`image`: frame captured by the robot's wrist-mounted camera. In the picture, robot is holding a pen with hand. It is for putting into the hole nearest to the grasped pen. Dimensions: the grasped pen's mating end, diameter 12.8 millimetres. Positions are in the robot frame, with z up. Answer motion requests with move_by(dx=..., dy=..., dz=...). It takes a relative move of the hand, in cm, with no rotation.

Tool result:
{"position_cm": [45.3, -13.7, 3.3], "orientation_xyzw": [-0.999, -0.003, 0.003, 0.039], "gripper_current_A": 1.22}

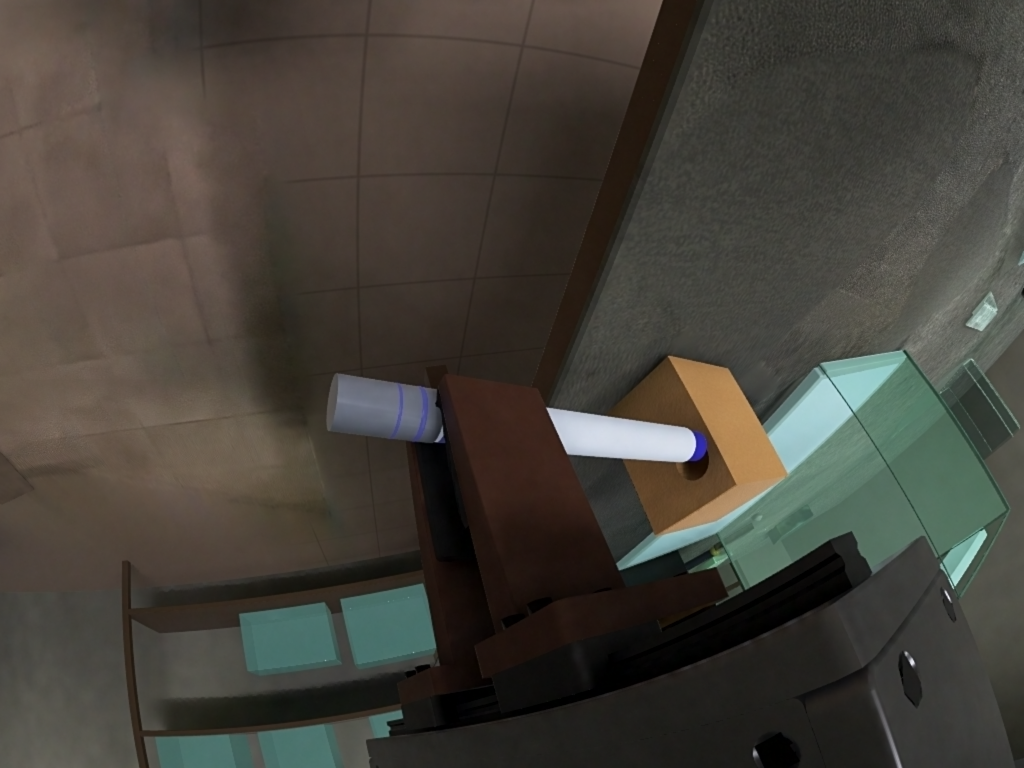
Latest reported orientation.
[-0.999, -0.003, 0.003, 0.039]
